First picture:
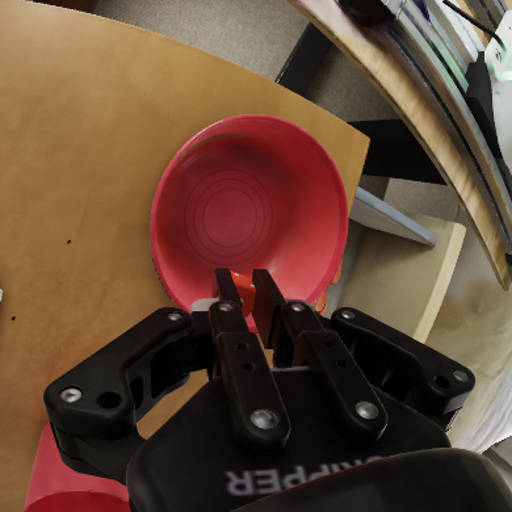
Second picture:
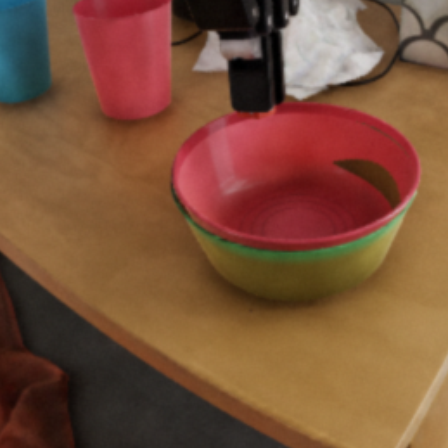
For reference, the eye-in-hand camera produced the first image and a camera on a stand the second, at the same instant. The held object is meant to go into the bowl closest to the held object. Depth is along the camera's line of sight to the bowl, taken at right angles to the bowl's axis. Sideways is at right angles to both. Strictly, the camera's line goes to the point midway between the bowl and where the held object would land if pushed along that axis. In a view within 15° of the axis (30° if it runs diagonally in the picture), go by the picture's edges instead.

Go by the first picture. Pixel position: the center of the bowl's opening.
(263,229)

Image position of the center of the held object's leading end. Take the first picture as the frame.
(235,286)

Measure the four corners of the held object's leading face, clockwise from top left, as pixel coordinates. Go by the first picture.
(228,268), (255,278), (242,304), (215,294)

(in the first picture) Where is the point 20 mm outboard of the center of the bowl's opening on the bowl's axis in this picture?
(282,237)

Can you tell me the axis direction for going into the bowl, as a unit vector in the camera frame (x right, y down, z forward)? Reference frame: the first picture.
[-0.23, -0.32, 0.92]

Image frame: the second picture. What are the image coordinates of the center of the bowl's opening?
(295,160)

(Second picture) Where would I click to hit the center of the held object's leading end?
(256,115)

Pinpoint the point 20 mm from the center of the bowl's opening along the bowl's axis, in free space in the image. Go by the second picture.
(294,125)

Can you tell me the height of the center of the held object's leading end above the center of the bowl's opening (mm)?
11.1

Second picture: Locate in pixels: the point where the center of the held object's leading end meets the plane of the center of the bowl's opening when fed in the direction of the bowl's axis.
(257,133)

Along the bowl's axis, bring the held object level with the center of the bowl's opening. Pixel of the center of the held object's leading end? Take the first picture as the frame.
(227,280)

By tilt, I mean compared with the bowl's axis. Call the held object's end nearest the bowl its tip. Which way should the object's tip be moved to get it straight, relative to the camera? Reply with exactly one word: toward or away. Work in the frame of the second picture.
away

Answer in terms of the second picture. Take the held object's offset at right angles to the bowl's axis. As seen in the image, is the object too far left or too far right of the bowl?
Too far left

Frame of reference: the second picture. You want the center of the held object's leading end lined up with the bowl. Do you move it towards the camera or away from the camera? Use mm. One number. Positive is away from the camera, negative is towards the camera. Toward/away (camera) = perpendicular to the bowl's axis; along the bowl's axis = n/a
-27.2

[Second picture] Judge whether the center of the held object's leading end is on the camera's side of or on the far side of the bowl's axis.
far side
